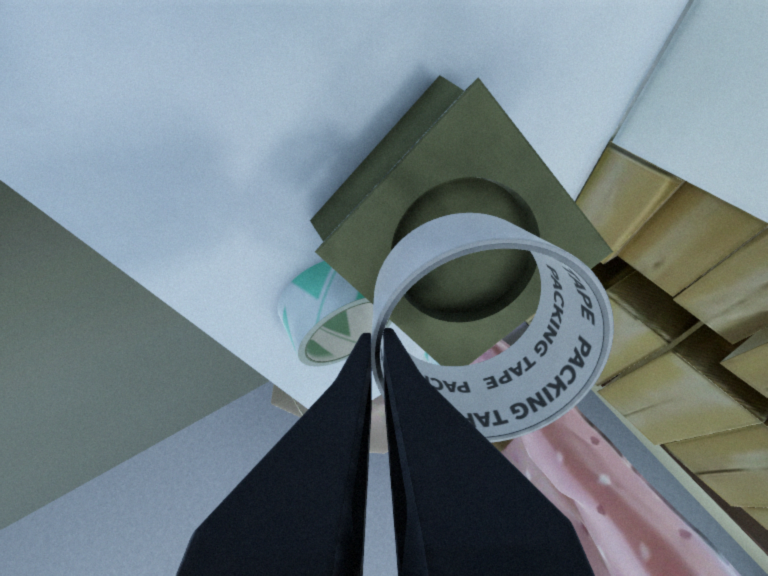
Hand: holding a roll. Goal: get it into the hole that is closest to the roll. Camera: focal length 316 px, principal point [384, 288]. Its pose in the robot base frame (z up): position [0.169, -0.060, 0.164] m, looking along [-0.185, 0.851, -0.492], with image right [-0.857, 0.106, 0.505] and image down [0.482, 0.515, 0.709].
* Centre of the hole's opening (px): [464, 255]
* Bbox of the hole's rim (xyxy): [390, 177, 540, 322]
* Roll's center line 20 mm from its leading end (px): [470, 319]
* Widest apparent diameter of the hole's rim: 154 px
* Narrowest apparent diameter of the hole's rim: 140 px
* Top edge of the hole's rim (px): [472, 177]
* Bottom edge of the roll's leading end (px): [453, 371]
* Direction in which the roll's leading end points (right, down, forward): [0.00, -0.38, 0.92]
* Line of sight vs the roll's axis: 28°
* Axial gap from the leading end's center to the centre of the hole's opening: 33.6 mm
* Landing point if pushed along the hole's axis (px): [447, 277]
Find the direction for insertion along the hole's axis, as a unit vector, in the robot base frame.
[-0.34, 0.62, -0.71]
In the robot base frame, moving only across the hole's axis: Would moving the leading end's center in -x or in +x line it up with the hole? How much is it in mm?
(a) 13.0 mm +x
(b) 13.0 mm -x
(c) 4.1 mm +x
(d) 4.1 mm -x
b
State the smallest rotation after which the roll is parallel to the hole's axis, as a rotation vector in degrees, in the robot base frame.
[2, 0, -1]
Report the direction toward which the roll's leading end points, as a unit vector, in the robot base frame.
[-0.35, 0.59, -0.73]
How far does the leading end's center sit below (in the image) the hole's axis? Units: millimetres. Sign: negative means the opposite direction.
13.3
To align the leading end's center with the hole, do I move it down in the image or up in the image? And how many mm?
13.3 mm up
